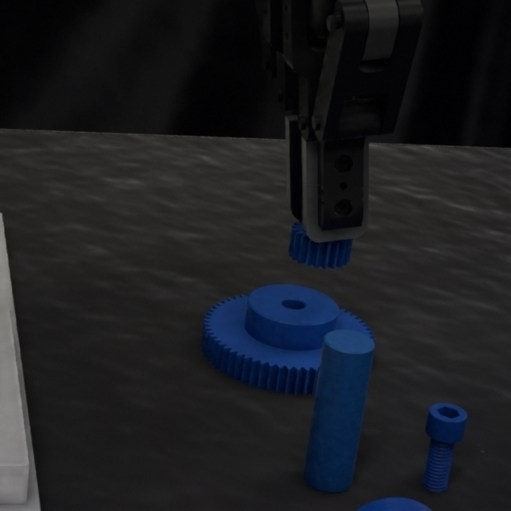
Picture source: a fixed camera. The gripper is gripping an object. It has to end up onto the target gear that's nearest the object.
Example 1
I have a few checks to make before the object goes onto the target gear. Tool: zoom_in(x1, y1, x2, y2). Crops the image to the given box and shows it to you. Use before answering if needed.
zoom_in(210, 170, 420, 380)
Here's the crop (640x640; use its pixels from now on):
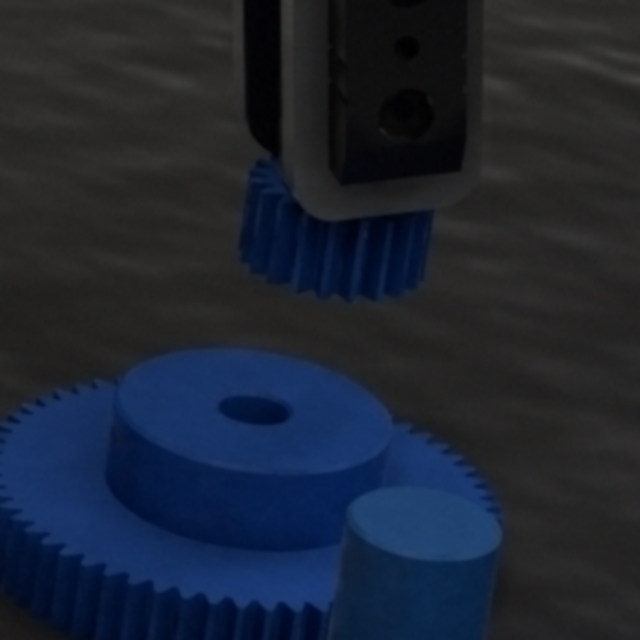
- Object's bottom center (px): (330, 264)
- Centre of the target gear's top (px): (254, 407)
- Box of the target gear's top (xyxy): [114, 347, 394, 470]
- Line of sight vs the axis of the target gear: 65 deg
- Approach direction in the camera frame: [-0.12, 0.91, 0.40]
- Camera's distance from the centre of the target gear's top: 60.0 cm
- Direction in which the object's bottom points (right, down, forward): [-0.12, 0.92, 0.38]
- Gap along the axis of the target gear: 17 mm
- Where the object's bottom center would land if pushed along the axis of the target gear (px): (311, 396)
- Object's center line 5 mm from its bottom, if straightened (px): (336, 225)
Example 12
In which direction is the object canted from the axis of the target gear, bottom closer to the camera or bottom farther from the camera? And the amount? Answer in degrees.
1 deg closer
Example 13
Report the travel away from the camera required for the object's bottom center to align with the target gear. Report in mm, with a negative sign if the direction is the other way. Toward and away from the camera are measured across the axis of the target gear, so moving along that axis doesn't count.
-5
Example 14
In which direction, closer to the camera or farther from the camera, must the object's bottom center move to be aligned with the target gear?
Closer
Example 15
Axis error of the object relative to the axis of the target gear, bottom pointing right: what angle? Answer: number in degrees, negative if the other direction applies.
0
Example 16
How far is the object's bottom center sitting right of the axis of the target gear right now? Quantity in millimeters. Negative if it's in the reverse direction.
6
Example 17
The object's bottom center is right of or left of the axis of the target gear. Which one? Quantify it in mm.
6 mm right
